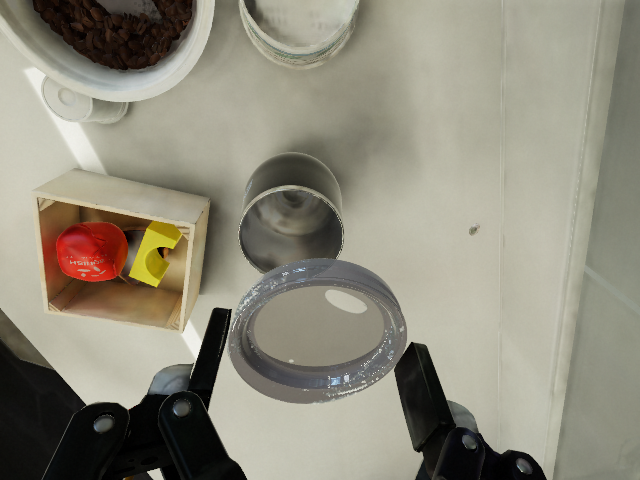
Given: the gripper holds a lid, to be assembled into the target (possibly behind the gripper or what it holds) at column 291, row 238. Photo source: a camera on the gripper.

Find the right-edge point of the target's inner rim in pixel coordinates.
[342, 238]
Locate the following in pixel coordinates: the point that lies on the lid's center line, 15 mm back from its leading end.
[319, 345]
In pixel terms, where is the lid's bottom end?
[317, 319]
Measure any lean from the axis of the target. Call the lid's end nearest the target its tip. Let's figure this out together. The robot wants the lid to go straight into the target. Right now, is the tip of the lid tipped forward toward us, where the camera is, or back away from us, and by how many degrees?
Forward toward us, 6.0 degrees.
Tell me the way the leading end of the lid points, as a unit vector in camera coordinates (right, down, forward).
[-0.04, -0.57, 0.82]
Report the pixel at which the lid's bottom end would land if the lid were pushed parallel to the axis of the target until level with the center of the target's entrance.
[311, 221]
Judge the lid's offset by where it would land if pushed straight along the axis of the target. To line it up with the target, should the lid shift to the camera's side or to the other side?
the other side
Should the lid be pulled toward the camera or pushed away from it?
pushed
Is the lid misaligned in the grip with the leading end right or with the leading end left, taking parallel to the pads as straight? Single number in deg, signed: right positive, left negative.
0.1
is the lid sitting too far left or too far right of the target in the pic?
too far right
